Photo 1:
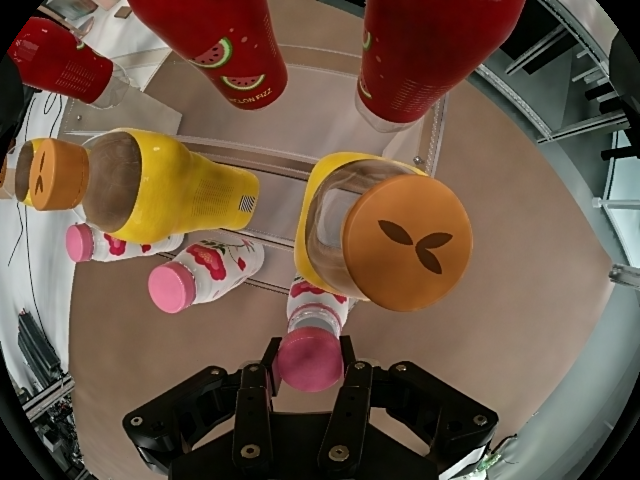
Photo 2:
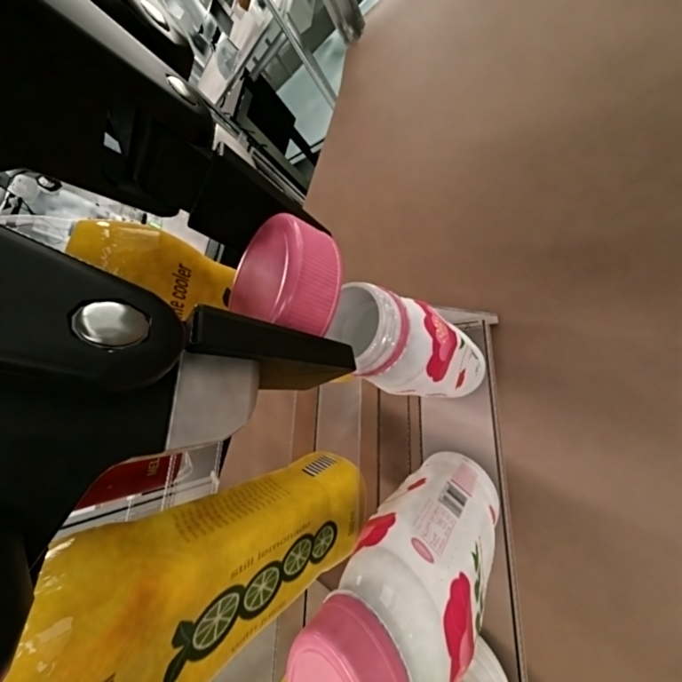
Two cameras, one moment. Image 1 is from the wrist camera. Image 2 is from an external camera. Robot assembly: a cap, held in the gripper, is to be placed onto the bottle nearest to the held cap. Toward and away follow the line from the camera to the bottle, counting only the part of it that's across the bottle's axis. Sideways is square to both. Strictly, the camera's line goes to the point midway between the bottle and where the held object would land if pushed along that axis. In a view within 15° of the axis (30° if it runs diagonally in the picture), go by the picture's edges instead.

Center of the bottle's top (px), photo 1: (313, 336)
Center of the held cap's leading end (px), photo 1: (310, 356)
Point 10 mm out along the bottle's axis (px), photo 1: (312, 343)
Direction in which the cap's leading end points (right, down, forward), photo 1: [0.01, -0.01, 1.00]
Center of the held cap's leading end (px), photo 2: (292, 300)
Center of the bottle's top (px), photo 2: (344, 323)
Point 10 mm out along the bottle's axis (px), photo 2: (327, 316)
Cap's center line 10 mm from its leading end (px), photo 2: (260, 287)
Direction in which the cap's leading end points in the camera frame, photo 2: [0.69, 0.18, 0.70]
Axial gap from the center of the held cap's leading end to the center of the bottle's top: 26.2 mm
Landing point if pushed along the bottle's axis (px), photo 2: (345, 321)
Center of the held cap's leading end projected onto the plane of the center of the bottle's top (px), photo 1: (313, 337)
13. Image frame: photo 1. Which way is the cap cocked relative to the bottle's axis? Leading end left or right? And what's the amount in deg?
1 deg left
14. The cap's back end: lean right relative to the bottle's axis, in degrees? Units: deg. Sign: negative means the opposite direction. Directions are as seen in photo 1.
1
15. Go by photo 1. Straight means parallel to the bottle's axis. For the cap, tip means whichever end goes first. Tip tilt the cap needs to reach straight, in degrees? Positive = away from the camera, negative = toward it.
-5°
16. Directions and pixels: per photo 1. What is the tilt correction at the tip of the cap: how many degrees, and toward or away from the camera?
5° toward the camera
